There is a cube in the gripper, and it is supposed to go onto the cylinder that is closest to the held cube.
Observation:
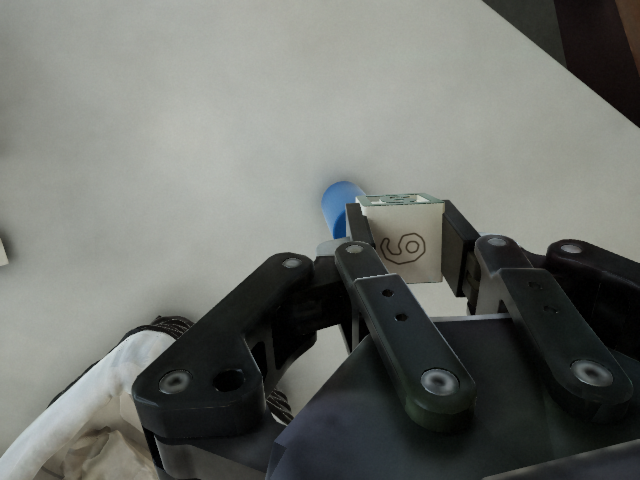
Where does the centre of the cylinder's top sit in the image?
(360, 231)

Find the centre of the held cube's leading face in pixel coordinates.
(389, 228)

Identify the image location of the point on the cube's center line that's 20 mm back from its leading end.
(398, 239)

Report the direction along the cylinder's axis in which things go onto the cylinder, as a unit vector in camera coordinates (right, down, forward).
[-0.11, -0.33, 0.94]

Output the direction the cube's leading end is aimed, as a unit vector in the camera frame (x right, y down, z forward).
[-0.01, -0.23, 0.97]

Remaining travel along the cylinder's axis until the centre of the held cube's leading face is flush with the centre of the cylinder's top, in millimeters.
32.4 mm

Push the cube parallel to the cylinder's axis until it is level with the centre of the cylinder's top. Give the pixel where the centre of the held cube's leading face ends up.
(373, 208)

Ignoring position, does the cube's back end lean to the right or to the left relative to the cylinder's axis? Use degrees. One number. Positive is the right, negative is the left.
-5

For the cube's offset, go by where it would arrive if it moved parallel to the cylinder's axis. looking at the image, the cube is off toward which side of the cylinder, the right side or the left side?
the right side

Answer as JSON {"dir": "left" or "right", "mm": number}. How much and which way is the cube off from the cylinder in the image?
{"dir": "right", "mm": 6.0}

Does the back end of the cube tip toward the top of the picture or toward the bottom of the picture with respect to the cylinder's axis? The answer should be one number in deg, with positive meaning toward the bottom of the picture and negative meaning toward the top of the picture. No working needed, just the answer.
-6

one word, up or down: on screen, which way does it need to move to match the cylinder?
down

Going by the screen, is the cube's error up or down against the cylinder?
The error is up on the screen.

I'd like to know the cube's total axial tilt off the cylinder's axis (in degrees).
8°
